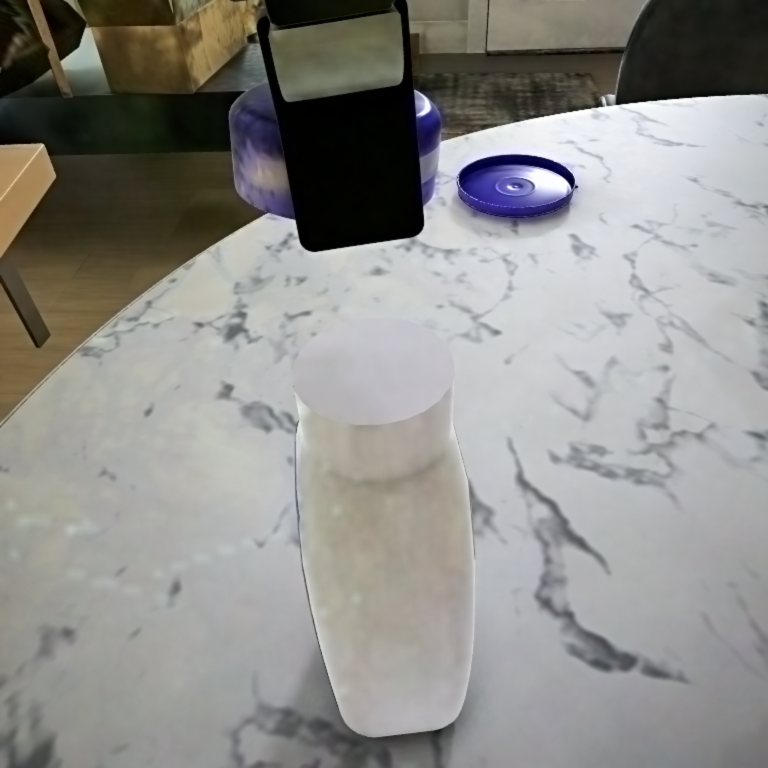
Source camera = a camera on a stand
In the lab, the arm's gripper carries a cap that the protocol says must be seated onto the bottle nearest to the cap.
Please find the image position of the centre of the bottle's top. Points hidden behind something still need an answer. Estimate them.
(372, 366)
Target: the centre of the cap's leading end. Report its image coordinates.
(335, 183)
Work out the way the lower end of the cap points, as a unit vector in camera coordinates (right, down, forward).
[-0.05, 0.79, 0.62]
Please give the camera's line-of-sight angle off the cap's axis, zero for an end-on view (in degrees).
69
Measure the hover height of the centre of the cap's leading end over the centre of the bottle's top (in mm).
36.4
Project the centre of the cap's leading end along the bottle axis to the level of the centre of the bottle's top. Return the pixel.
(351, 327)
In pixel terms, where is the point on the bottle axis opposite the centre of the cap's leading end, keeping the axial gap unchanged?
(359, 217)
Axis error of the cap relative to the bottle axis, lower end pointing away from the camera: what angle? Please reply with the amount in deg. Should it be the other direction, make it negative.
-4
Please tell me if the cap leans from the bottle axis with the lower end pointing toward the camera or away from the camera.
Toward
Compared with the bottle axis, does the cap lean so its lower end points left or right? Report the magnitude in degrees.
6° left
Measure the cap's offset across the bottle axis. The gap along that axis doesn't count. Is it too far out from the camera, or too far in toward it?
Too far out from the camera, 14.7 mm.
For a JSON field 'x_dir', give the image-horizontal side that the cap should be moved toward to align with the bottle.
right
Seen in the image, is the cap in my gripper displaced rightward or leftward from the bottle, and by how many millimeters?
Leftward, 3.9 mm
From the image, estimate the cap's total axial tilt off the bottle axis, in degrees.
8
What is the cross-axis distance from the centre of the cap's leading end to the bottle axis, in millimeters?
15.2
